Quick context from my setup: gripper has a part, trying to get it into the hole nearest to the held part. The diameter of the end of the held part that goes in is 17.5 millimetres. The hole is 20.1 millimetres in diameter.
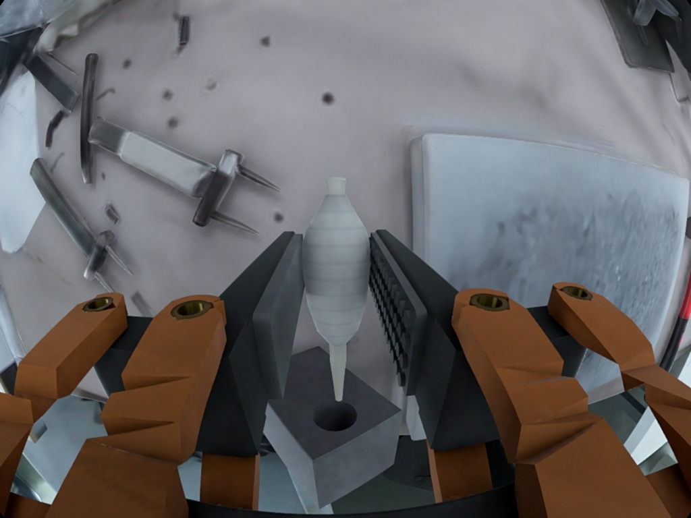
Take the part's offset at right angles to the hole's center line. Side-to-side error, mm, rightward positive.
1.9 mm
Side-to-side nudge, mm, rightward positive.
-1.9 mm
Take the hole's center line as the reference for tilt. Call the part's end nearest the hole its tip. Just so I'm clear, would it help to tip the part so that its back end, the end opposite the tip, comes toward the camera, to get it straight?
Yes
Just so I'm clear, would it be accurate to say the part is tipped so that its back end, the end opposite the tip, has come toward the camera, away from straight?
No
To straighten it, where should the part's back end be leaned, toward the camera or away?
It should be leaned toward the camera.
